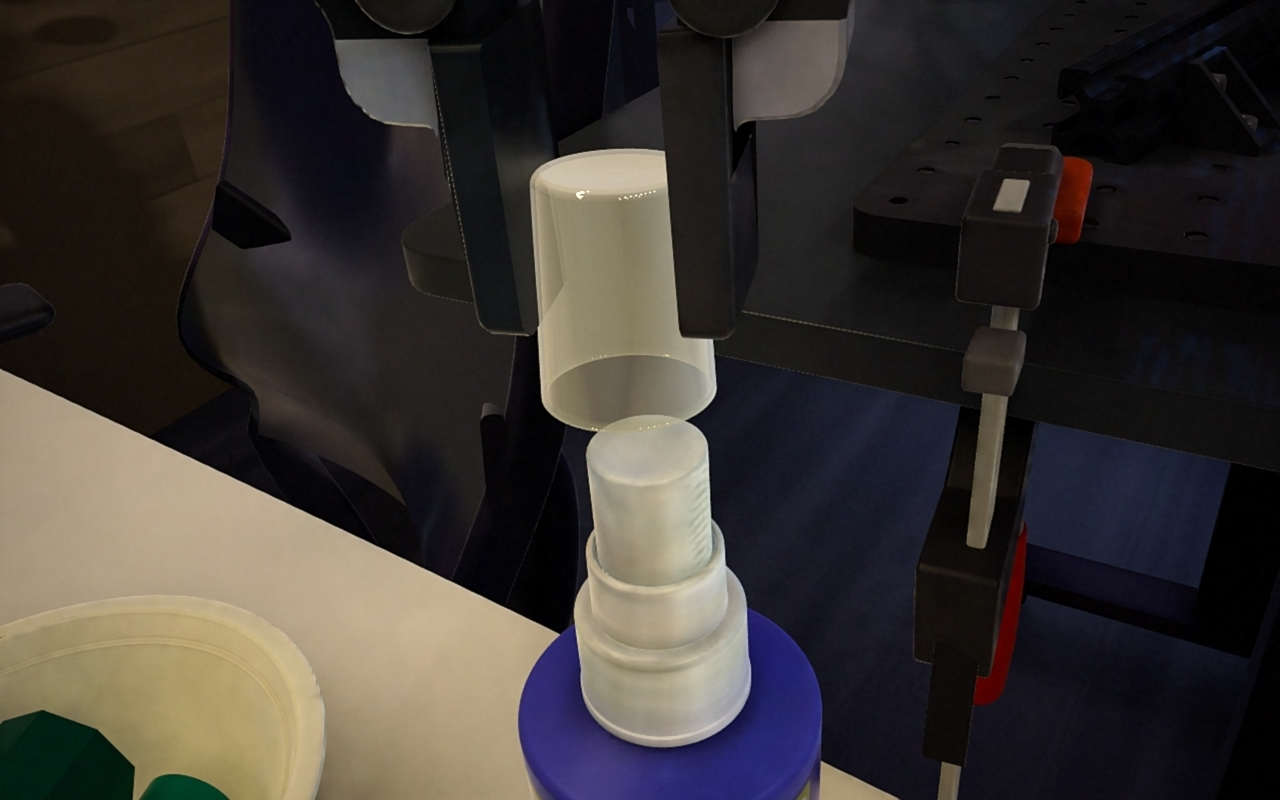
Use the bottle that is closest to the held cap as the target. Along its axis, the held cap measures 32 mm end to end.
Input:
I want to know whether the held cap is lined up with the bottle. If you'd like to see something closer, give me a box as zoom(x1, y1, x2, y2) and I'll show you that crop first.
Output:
zoom(380, 70, 850, 540)
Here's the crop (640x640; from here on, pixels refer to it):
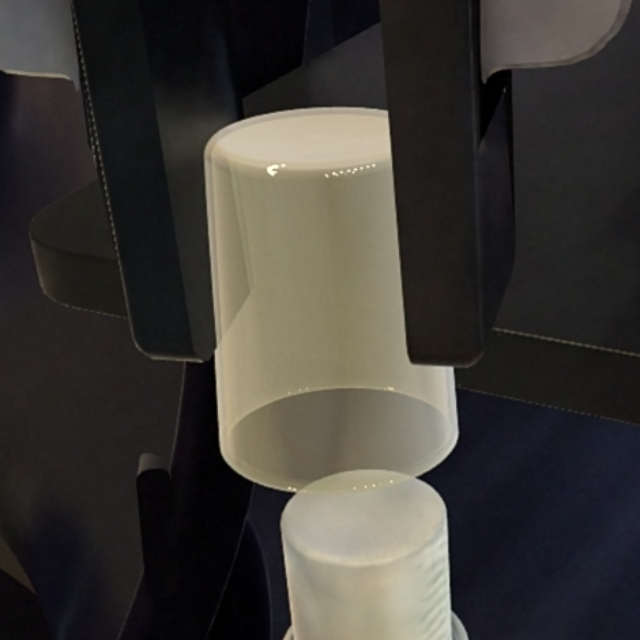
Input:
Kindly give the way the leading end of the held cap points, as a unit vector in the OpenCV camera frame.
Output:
[0.05, 0.88, 0.46]
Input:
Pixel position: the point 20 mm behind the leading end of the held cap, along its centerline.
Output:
(326,252)
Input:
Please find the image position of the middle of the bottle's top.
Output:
(362,511)
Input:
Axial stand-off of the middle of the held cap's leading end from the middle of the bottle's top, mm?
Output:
7 mm
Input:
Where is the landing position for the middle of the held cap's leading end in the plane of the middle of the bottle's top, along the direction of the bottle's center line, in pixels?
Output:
(344,493)
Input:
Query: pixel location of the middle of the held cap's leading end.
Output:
(339,436)
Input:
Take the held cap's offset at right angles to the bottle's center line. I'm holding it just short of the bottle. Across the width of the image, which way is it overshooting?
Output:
To the left.
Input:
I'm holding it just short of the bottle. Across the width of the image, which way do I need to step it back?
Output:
To the right.
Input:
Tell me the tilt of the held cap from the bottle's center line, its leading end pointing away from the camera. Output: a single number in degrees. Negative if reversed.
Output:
-4.7
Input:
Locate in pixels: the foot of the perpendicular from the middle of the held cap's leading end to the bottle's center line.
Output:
(357,453)
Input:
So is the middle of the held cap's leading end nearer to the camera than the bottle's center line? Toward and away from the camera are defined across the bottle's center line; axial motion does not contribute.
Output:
No
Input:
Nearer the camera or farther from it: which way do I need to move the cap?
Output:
Nearer the camera.
